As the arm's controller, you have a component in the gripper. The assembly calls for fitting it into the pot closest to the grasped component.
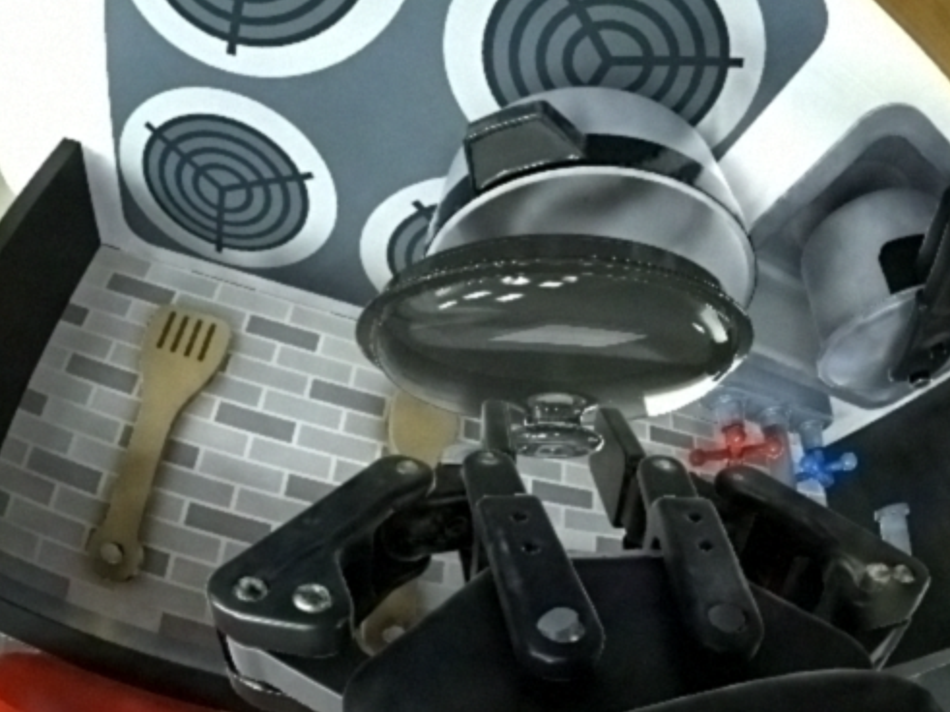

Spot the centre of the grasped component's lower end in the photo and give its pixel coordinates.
[554, 328]

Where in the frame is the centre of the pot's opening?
[589, 301]

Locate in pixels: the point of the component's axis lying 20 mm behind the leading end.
[553, 389]

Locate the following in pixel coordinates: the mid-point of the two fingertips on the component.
[549, 432]

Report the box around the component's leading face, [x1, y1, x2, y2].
[376, 232, 731, 381]

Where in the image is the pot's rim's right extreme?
[745, 299]

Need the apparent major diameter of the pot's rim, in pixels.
320

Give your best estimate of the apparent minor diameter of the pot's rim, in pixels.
206

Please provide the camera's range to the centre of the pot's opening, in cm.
20.4 cm

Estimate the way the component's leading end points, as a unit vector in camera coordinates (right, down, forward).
[0.06, -0.92, 0.38]

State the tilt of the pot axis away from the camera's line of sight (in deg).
52

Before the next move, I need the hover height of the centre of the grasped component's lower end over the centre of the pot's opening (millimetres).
23.4

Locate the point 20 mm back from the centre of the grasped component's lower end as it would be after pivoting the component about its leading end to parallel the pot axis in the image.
[553, 383]

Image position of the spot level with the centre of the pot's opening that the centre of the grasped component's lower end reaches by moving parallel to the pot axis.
[554, 272]

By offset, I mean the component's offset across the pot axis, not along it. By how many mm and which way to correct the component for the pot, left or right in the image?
12.3 mm right

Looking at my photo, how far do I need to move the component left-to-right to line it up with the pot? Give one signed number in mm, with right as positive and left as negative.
+12.3 mm

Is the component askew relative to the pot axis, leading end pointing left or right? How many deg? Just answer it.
0°

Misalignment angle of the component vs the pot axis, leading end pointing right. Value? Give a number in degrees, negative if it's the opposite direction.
0

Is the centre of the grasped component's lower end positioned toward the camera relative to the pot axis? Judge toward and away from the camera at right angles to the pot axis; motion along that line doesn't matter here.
yes

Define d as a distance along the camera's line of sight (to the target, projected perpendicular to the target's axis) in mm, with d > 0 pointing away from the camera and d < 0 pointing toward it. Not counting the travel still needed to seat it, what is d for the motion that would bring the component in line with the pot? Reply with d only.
16.6

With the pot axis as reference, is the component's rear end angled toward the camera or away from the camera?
away

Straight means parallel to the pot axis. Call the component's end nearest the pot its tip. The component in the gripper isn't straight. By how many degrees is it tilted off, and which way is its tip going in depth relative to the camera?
12°, tip toward the camera
